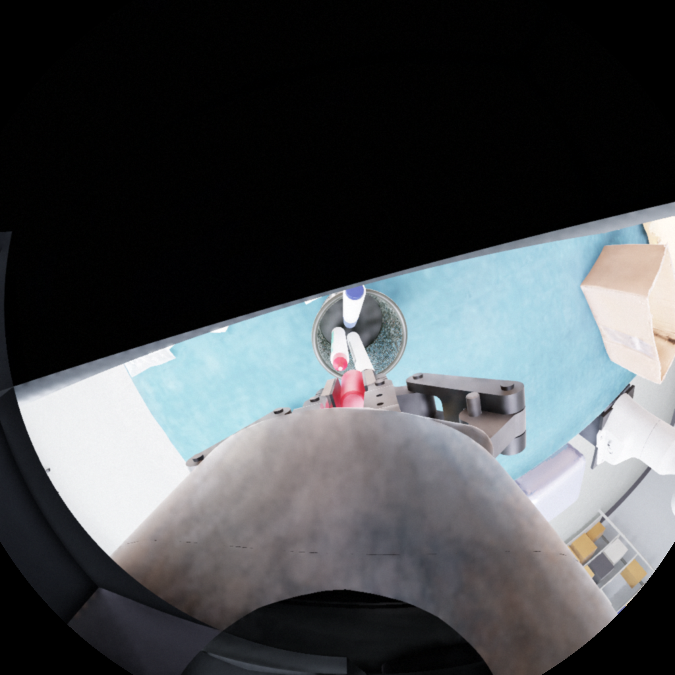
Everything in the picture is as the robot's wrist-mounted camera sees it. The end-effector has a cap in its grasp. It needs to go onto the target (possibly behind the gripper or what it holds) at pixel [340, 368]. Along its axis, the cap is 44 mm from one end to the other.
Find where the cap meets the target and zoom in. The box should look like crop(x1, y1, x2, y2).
crop(320, 330, 420, 430)
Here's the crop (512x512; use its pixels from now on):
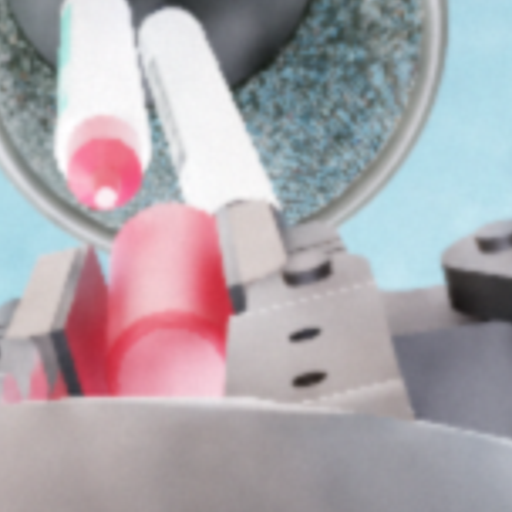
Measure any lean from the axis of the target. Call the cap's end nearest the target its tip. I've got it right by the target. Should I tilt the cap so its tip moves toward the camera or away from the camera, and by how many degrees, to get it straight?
Tip toward the camera, 8°
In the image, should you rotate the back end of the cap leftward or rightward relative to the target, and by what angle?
Rightward, 5°
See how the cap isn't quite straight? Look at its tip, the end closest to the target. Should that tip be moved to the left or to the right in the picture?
Left
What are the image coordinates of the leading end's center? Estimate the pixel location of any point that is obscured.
[173, 264]
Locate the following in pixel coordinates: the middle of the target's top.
[106, 197]
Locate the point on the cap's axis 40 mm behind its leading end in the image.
[172, 365]
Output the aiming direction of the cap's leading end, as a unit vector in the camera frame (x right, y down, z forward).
[0.06, -0.12, 0.99]
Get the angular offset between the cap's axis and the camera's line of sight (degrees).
16°
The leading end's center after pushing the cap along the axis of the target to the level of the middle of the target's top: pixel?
[155, 196]
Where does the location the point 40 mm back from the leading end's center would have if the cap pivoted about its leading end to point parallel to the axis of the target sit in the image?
[209, 403]
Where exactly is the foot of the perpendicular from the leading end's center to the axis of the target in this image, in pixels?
[117, 266]
